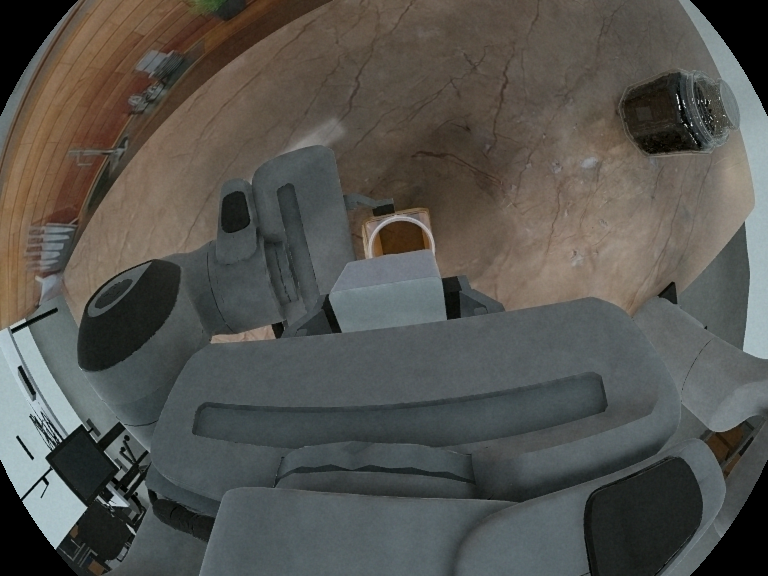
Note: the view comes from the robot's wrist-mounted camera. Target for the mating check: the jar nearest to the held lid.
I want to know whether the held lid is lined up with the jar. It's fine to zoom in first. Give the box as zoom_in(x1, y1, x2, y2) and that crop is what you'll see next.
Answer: zoom_in(290, 180, 490, 380)
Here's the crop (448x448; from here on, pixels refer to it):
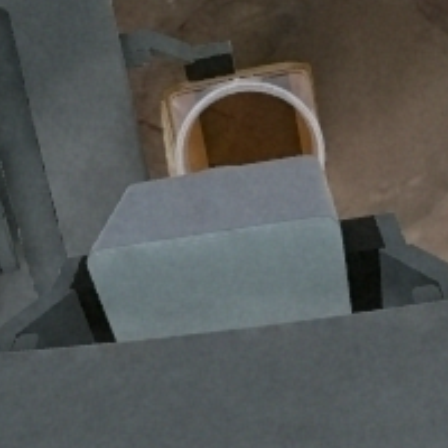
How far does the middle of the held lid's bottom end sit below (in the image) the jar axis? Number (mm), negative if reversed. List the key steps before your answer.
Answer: Leading end at [238, 252], jar at [250, 159]
Gap along the axis ≈ 42.5 mm
Pushed straight on, it lands at [239, 215]
Its miss has a component of 56.6 px toward the bottom of the picture
Scale that way ≈ 2.98 px/mm
Offset = 56.6 / 2.98 = 19.0 mm
So: 19.0
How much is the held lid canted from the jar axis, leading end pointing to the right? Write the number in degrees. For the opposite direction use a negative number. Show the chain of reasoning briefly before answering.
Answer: Leading end at [238, 252]
30 mm back along its center line: [232, 323]
If it were straight, that would be at [237, 291]
The difference has a component of 3.8 px to the left
At about 4.37 px/mm, that's 3.8 / 4.37 = 0.9 mm
Its rear end leans asin(0.9 / 30) = 2° that way, so its leading end points to the right
So: 2
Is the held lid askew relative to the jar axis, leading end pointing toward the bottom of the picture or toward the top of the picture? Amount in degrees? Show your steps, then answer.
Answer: Leading end at [238, 252]
30 mm back along its center line: [232, 323]
If it were straight, that would be at [237, 291]
The difference has a component of 34.1 px toward the bottom of the picture
At about 4.06 px/mm, that's 34.1 / 4.06 = 8.4 mm
Its rear end leans asin(8.4 / 30) = 16° that way, so its leading end points toward the top of the picture
So: Up, 16°
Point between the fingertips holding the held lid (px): [231, 255]
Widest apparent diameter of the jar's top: 147 px
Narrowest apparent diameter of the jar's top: 143 px
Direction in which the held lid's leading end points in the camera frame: [0.08, -0.53, 0.84]
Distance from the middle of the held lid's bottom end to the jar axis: 19.3 mm
